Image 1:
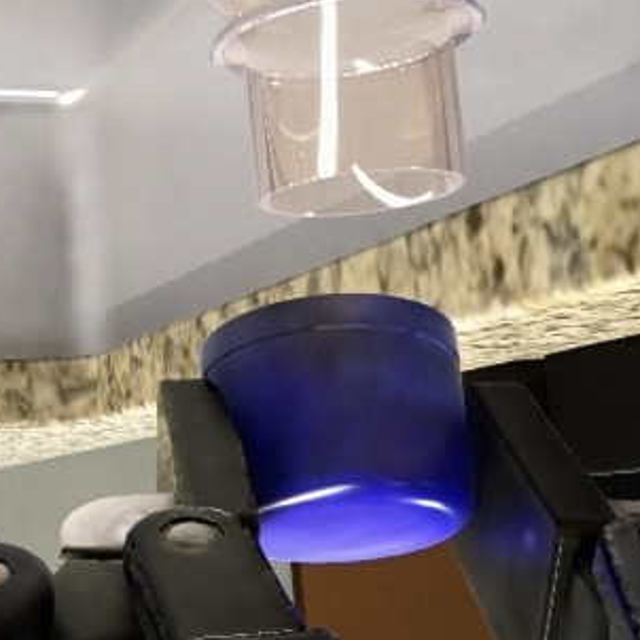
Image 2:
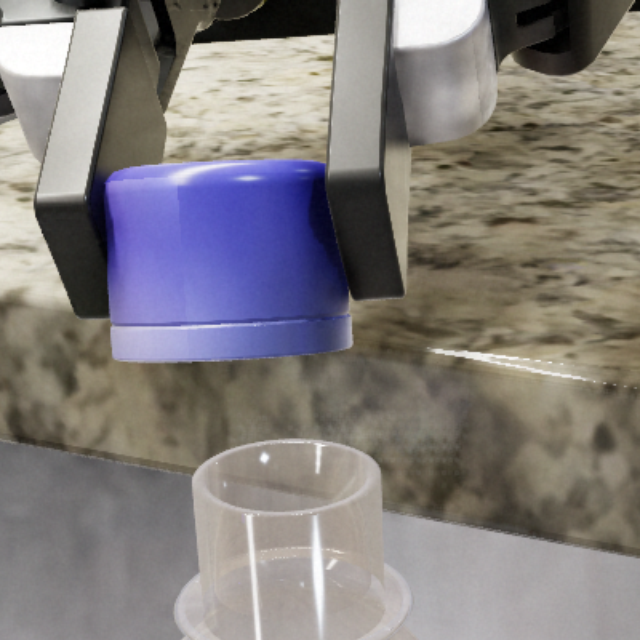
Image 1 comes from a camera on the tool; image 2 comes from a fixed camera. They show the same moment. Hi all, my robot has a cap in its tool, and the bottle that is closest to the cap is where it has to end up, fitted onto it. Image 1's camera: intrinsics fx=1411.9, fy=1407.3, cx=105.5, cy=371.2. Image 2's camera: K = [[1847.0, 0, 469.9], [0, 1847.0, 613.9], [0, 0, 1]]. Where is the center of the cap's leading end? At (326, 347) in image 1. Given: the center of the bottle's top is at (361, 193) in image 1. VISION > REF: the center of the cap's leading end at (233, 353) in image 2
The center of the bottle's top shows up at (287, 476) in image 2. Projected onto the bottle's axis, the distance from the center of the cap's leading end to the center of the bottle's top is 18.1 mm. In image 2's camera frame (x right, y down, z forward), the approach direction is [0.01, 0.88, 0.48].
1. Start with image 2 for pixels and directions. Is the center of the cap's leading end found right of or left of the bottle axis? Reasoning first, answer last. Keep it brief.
Leading end at (233, 353), bottle at (287, 476)
Gap along the axis ≈ 18.1 mm
Pushed straight on, it lands at (242, 481)
Its miss has a component of 44.4 px left
Scale that way ≈ 7.53 px/mm
Offset = 44.4 / 7.53 = 5.9 mm
Answer: left
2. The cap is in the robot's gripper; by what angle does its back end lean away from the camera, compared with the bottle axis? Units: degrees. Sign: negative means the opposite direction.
+17
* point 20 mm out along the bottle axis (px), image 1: (377, 357)
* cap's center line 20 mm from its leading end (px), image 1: (341, 505)
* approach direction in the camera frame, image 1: [-0.08, -0.99, 0.10]
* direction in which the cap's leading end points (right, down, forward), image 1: [-0.02, -0.92, 0.39]
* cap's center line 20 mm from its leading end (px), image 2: (222, 193)
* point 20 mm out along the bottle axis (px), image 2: (278, 334)
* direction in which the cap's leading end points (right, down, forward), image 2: [0.04, 0.98, 0.20]
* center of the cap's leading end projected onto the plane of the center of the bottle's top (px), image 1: (312, 200)
